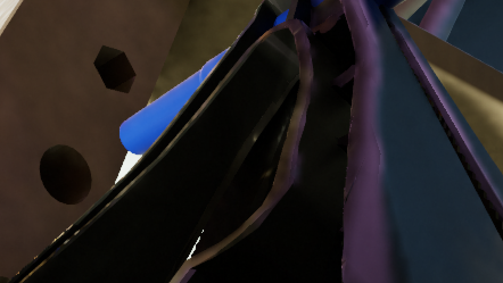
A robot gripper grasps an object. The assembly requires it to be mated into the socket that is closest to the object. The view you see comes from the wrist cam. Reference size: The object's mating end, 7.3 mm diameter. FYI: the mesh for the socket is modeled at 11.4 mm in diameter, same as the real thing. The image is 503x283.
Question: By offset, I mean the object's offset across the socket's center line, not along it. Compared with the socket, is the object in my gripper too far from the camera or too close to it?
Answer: It's too close to the camera.
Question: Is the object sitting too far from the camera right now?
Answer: No
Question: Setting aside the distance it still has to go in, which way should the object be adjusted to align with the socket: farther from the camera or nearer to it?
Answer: Farther
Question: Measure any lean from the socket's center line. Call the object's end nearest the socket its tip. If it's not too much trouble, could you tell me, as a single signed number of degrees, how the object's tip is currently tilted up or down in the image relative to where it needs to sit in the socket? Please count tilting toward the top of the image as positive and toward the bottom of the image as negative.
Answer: -4.0°
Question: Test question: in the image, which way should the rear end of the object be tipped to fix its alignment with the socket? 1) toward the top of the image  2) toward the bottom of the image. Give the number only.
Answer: 2
